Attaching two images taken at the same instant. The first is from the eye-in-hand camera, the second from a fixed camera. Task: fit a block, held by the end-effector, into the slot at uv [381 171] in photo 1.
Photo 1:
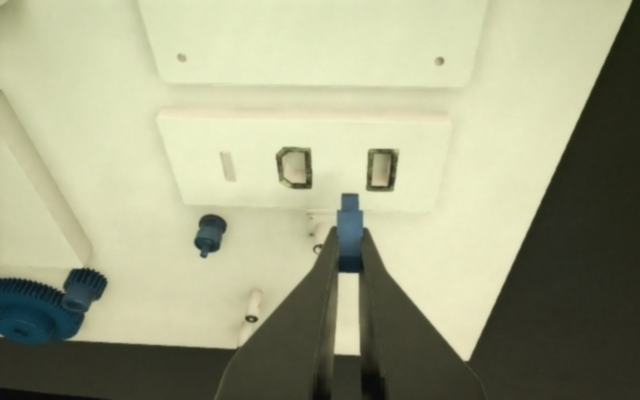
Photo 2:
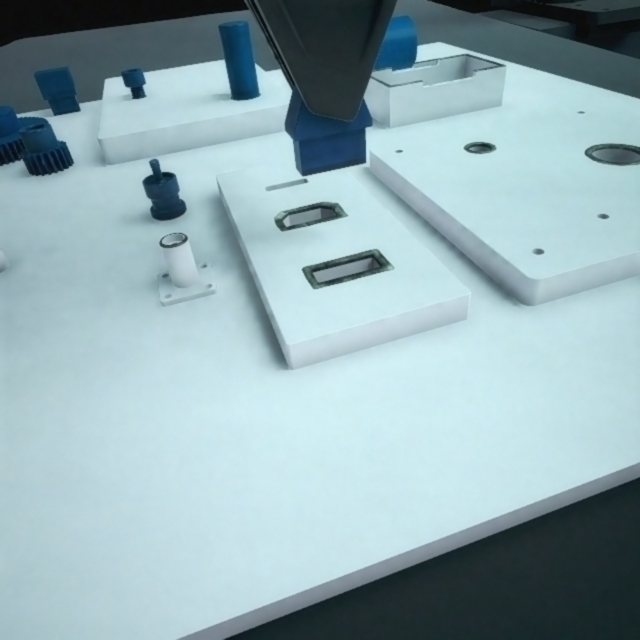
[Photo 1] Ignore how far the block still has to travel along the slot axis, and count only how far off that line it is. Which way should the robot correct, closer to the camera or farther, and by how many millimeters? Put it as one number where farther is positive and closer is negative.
+2.5 mm
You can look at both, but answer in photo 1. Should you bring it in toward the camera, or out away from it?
Out away from it
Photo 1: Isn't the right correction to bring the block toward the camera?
No
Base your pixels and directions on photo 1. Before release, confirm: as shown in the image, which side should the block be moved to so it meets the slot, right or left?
Right
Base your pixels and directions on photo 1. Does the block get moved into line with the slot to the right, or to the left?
right
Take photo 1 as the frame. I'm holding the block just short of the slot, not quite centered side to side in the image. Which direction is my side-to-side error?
Leftward.
